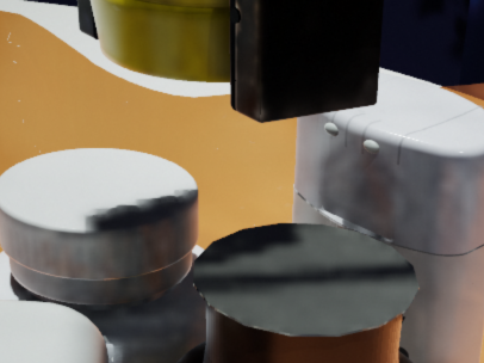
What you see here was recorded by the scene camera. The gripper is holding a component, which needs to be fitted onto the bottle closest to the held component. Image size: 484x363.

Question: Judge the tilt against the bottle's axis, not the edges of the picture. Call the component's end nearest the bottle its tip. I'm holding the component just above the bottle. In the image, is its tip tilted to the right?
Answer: Yes
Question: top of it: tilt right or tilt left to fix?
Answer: right
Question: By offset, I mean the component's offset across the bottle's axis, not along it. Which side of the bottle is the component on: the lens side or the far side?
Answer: the far side
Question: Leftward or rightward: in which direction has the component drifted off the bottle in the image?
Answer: Leftward
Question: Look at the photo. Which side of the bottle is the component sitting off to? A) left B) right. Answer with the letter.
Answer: A
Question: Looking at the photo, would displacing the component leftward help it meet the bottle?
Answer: No
